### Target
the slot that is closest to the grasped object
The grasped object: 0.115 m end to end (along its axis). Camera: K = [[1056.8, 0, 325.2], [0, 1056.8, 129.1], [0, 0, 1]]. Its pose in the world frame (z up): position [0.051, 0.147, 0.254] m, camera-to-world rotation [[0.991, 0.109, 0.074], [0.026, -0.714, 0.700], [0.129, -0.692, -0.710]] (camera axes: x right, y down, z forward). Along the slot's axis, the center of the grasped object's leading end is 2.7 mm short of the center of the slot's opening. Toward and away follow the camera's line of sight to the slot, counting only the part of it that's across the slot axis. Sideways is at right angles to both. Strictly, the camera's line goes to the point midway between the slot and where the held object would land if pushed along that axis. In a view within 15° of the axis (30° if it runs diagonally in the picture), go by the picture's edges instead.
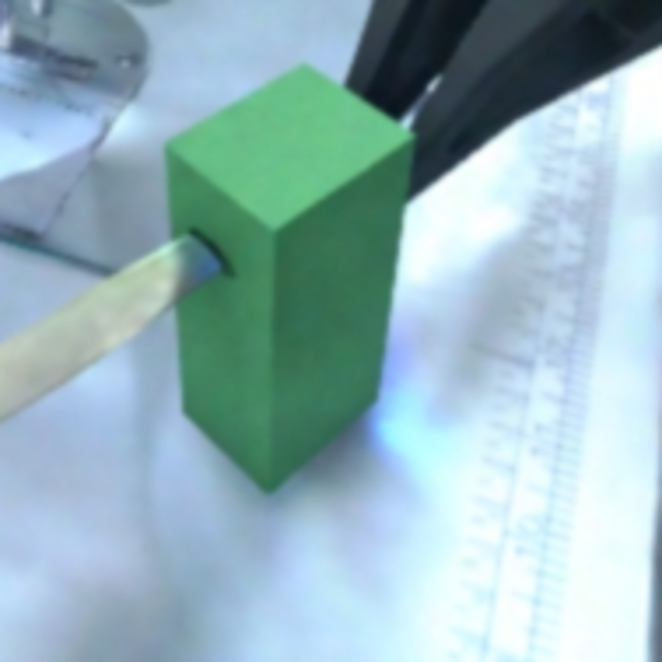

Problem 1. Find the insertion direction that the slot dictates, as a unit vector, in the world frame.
[0.69, 0.72, 0.00]

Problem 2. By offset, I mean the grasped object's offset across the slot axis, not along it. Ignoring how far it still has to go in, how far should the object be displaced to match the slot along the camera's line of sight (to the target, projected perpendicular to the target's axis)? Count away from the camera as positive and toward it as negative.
+3 mm

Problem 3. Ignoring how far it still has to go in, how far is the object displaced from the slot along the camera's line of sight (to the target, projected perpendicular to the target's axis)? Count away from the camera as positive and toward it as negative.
-3 mm

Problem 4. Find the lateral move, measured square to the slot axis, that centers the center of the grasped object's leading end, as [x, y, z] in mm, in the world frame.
[-0.4, 0.4, -3.3]

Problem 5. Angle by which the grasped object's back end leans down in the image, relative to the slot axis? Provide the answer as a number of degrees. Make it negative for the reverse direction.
0

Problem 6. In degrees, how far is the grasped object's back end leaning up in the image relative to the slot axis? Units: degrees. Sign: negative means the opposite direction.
0

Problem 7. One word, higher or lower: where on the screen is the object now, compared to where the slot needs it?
higher

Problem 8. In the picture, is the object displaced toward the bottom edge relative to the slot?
No

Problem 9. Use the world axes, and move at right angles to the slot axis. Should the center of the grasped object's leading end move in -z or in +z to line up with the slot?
-z

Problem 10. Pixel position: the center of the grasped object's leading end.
(204, 251)

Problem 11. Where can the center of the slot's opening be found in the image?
(212, 253)

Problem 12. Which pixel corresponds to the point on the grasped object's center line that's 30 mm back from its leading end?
(65, 342)

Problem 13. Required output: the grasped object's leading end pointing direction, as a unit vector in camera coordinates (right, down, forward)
[0.71, -0.44, 0.55]

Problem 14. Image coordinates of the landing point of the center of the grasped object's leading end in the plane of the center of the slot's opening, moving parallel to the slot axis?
(215, 244)

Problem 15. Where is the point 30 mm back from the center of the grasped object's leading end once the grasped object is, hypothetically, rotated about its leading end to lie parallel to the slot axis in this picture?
(66, 342)
